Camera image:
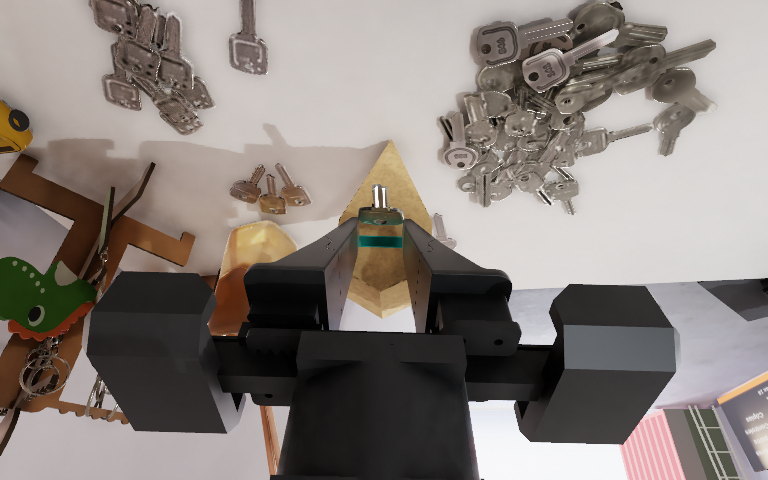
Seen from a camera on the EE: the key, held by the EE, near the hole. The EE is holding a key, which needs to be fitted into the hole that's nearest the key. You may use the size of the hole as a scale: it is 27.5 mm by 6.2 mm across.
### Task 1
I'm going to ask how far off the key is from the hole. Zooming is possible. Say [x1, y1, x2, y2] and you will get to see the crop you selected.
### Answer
[290, 110, 450, 270]
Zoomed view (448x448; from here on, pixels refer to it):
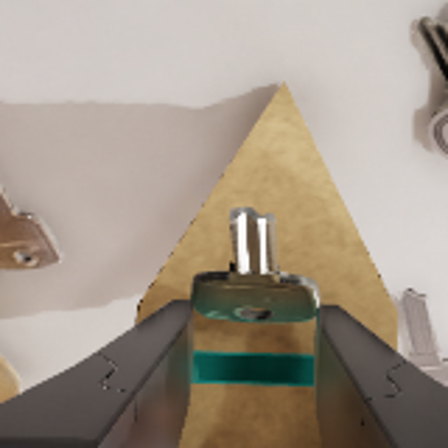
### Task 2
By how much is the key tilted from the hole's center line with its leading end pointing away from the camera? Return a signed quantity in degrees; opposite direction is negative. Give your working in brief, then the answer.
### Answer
If it were straight, the key would be seen about 37° from end-on
It's seen about 20° from end-on
Its tail end leans 37 - 20 = 17° closer to the camera, so its leading end points farther from the camera
Answer: 17
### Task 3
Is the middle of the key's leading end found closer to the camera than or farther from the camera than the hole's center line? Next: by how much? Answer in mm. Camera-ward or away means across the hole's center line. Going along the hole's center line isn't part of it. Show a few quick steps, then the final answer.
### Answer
Leading end at (256, 319), hole at (261, 368)
Gap along the axis ≈ 13.6 mm
Pushed straight in, it lands at (260, 360)
Its miss has a component of 8.9 px farther from the camera
Scale that way ≈ 4.2 px/mm
Offset = 8.9 / 4.2 = 2.1 mm
Answer: 2.1 mm farther
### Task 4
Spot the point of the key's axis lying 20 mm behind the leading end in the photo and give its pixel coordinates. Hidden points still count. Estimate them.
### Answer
(253, 279)
